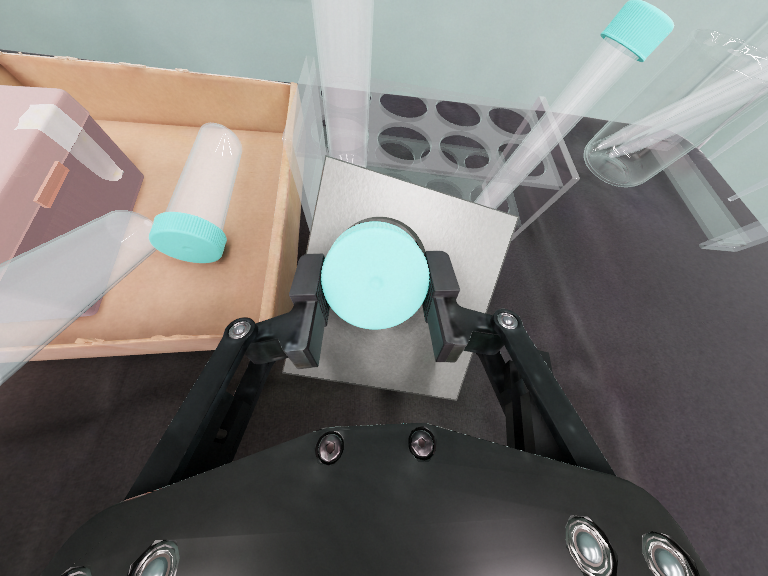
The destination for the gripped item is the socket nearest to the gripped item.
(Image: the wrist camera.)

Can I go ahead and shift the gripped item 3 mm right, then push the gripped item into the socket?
Not yet. Swing the gripped item's back end 4° right and 10° up in the image, pivoting on its leading end. Then make that move, and slide it straight in.
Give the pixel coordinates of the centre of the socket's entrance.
(380, 266)
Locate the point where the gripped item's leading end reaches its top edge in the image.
(375, 221)
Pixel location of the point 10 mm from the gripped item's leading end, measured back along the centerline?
(375, 280)
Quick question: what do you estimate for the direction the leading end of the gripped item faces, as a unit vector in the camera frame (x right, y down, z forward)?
[-0.05, -0.35, 0.93]
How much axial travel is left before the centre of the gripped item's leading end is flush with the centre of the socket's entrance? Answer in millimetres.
Unclear from nearly end-on: about 6 to 17 mm. A side view would settle it.
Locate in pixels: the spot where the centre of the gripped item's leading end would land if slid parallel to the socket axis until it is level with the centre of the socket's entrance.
(372, 268)
